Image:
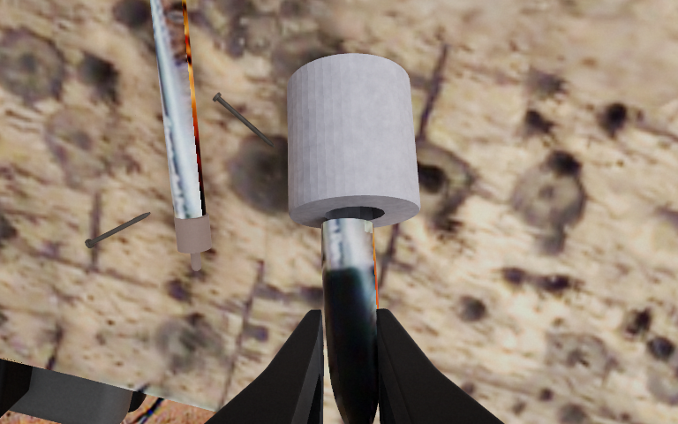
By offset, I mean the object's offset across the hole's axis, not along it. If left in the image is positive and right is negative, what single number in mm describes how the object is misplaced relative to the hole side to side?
+1.9 mm

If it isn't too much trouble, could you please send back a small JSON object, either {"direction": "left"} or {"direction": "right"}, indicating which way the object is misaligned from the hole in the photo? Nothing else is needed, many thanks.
{"direction": "left"}

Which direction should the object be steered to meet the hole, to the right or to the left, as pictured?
It should be steered to the right.

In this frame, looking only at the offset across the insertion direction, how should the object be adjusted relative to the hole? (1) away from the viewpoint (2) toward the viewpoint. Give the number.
2
